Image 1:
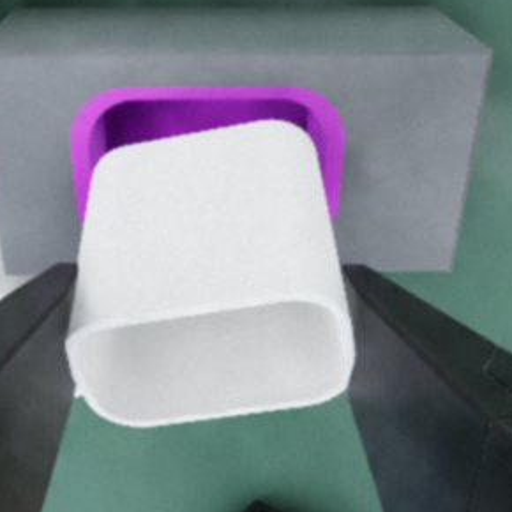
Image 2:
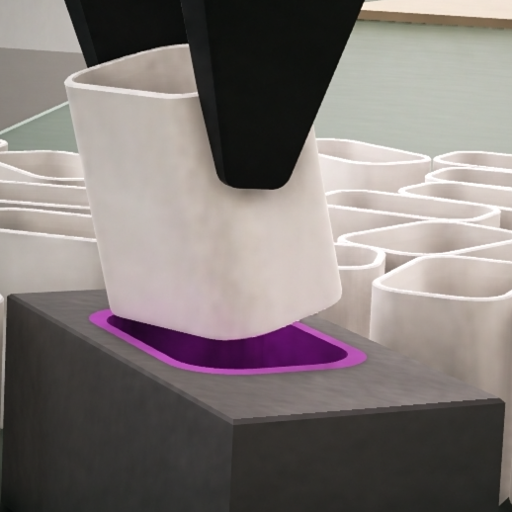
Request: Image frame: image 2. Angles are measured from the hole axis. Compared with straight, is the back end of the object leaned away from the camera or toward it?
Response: Toward the camera

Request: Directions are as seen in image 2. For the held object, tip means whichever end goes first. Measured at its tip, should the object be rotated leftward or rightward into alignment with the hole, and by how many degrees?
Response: Leftward, 13°
